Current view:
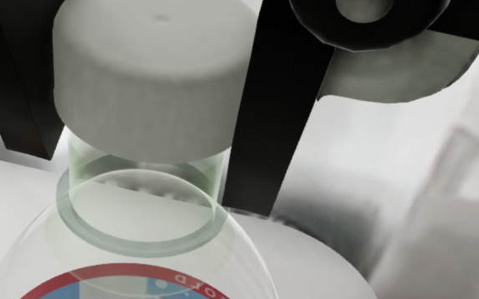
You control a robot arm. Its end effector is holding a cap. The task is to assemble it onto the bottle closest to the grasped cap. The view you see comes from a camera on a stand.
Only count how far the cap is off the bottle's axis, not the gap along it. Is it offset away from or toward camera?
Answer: Toward
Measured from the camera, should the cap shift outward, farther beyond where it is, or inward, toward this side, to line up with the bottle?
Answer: Outward
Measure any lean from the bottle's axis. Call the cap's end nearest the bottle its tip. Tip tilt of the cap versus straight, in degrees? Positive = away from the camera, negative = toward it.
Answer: +6°
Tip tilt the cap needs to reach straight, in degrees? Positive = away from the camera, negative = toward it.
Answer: -6°
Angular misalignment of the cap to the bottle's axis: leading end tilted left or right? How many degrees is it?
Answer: 0°
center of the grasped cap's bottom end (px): [154, 98]
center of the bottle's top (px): [143, 192]
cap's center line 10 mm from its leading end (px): [161, 28]
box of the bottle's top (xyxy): [55, 144, 230, 251]
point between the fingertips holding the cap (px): [154, 129]
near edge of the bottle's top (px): [138, 251]
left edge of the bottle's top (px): [56, 184]
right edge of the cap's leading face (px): [252, 108]
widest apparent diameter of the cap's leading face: 199 px
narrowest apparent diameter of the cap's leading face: 118 px
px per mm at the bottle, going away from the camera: 3.7
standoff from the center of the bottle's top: 17.9 mm
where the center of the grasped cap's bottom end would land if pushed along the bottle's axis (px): [145, 202]
